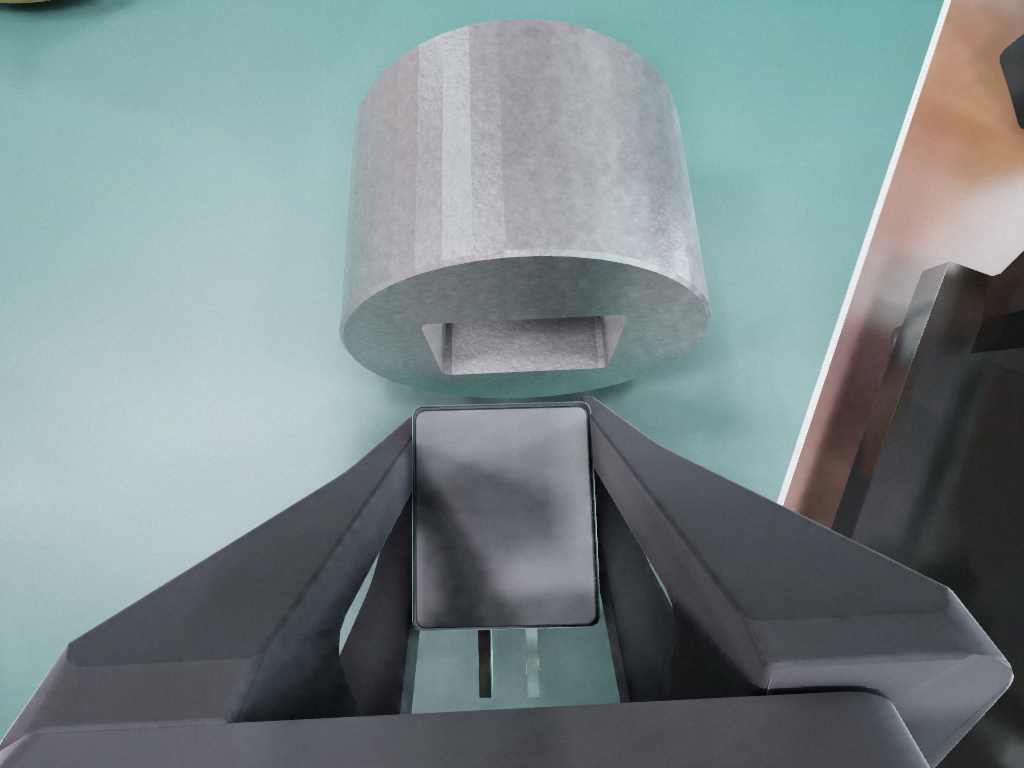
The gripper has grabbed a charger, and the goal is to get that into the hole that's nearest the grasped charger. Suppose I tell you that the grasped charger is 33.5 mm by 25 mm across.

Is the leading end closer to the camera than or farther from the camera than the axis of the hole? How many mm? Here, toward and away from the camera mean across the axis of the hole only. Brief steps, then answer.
Leading end at [502, 408], hole at [524, 348]
Gap along the axis ≈ 7.8 mm
Pushed straight in, it lands at [501, 373]
Its miss has a component of 23.7 px farther from the camera
Scale that way ≈ 1.74 px/mm
Offset = 23.7 / 1.74 = 13.6 mm
=> Farther, 13.6 mm
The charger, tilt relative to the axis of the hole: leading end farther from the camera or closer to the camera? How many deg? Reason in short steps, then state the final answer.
If it were straight, the charger would be seen about 75° from end-on
It's seen about 85° from end-on
Its tail end leans 85 - 75 = 10° farther from the camera, so its leading end points closer to the camera
=> Closer, 10°
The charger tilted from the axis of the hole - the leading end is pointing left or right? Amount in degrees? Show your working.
Leading end at [502, 408]
50 mm back along its center line: [509, 665]
If it were straight, that would be at [511, 679]
The difference has a component of 3.3 px left
At about 5.37 px/mm, that's 3.3 / 5.37 = 0.6 mm
Its tail end leans asin(0.6 / 50) = 1° that way, so its leading end points right
=> Right, 1°
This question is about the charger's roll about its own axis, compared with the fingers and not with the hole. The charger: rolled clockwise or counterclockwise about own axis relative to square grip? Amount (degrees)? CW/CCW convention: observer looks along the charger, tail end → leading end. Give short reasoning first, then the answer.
Across its leading end, its midline runs from [422, 411] to [583, 406]
Square in the fingers, that would run from [422, 411] to [583, 406]
So it's rolled about 0°
=> 0°
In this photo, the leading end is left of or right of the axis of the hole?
Left
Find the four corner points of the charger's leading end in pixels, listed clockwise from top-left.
[410, 405], [591, 400], [576, 411], [431, 415]
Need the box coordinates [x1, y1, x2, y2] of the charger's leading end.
[410, 400, 591, 415]
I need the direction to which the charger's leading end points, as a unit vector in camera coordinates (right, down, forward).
[-0.03, -0.99, 0.14]
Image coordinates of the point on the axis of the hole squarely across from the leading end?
[526, 388]
